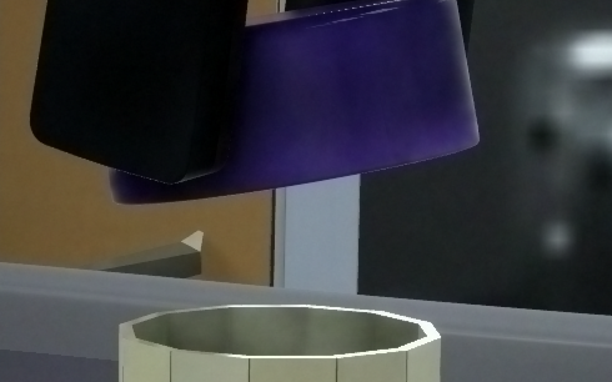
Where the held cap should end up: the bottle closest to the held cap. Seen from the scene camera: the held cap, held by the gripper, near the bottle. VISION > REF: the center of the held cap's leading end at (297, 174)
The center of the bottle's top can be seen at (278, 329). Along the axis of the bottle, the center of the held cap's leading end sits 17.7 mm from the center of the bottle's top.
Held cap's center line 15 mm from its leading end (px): (275, 41)
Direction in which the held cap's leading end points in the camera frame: [0.17, 0.98, 0.06]
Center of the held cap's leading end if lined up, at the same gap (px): (280, 173)
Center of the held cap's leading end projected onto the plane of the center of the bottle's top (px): (295, 331)
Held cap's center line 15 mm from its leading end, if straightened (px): (300, 40)
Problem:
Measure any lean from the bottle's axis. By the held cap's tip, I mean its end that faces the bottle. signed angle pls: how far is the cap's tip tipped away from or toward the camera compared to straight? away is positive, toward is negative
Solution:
-4°
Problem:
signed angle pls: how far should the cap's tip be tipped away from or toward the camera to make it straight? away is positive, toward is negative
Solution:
+4°
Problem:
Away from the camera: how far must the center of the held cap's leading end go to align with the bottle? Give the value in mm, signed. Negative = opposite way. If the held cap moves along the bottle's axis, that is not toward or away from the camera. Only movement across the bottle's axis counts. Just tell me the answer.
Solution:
0.6
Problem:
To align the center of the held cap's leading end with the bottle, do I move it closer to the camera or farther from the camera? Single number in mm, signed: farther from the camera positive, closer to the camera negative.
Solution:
0.6
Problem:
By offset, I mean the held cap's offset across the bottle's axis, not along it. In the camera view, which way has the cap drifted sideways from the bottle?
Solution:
To the right
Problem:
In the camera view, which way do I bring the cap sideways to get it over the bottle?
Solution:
To the left
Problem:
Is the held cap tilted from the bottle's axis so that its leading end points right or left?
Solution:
Right
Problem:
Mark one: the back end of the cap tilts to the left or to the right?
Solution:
left
